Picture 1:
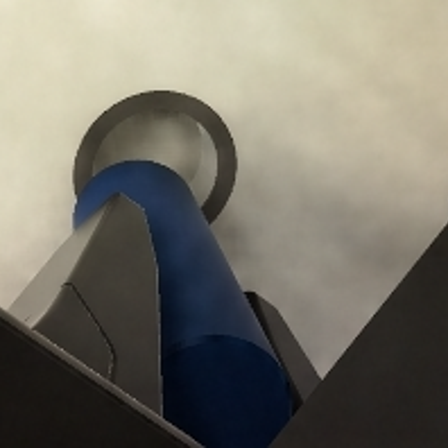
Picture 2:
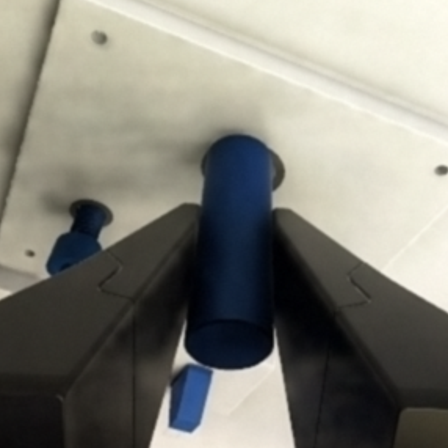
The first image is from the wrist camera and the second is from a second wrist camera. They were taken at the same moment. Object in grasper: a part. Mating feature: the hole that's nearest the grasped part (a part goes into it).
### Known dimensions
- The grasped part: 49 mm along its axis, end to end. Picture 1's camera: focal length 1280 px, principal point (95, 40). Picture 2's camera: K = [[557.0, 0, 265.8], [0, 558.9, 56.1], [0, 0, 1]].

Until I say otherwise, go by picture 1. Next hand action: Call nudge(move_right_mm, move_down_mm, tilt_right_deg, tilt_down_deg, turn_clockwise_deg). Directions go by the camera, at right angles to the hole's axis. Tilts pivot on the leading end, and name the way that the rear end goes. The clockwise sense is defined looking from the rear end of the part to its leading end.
nudge(3.1, -5.6, 4, 0, 0)
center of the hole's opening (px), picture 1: (155, 171)
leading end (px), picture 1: (134, 217)
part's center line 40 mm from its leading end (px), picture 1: (191, 368)
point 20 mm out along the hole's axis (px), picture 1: (196, 229)
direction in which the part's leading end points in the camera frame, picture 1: [-0.11, -0.25, 0.96]
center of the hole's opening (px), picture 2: (242, 170)
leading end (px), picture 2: (239, 157)
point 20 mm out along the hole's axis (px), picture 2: (234, 235)
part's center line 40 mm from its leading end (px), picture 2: (231, 301)
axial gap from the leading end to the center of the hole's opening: 1.5 mm
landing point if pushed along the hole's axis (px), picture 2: (239, 153)
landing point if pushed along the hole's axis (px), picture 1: (132, 213)
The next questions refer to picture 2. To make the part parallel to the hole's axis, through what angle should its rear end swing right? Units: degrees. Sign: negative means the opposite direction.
-3
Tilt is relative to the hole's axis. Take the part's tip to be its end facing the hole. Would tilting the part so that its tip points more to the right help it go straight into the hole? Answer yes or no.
yes
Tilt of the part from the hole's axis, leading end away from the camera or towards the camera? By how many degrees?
away, 3°
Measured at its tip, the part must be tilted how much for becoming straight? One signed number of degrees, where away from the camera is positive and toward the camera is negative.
-3°
